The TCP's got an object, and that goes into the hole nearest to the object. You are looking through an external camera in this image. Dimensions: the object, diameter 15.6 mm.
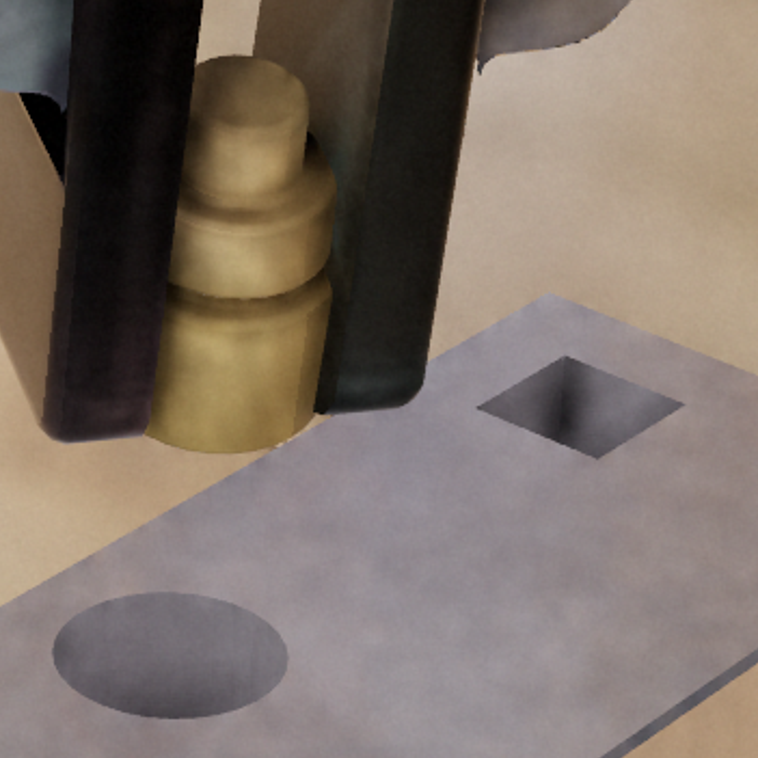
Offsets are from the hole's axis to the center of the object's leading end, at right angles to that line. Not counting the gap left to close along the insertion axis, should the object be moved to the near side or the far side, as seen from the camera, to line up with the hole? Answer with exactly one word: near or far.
near
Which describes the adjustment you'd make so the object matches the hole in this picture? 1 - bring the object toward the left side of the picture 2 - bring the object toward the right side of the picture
1
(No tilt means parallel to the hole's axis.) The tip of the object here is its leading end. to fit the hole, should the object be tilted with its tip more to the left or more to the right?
right
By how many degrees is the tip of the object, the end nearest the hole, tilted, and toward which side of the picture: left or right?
4° to the left
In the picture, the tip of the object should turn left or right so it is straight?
right
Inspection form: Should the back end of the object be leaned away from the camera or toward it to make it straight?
The back end should be leaned 11° away from the camera.
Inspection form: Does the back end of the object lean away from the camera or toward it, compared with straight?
The back end leans 11° toward the camera.
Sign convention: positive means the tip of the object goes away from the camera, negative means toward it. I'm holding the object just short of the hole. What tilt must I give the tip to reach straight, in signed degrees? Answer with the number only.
-11
